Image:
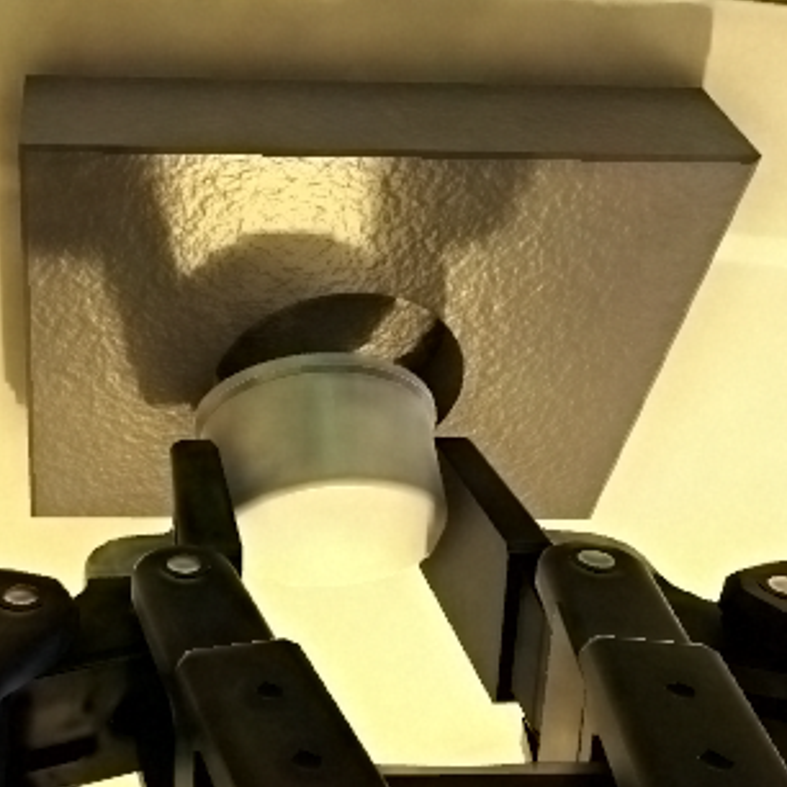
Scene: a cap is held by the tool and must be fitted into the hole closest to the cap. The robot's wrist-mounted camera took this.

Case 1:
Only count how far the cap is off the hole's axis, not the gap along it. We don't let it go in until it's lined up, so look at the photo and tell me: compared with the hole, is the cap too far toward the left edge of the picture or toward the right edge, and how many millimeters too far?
Toward the left edge, 5 mm

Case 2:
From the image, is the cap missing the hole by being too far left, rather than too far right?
Yes

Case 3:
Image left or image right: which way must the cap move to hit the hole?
Image right

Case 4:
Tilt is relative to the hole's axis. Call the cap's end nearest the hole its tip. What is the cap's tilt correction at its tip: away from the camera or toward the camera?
The tip needs 11.1° away from the camera.

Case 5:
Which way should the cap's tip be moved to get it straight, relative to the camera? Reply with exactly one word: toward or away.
away

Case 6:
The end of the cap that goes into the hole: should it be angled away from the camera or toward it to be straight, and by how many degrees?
Away from the camera, 11.1°

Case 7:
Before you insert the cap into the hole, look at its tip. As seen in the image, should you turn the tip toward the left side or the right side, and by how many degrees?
The left side, 3.9 degrees

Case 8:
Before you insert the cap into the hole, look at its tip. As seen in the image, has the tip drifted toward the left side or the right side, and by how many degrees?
The right side, 3.9 degrees

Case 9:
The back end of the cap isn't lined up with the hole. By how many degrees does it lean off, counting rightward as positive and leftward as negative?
-3.9°
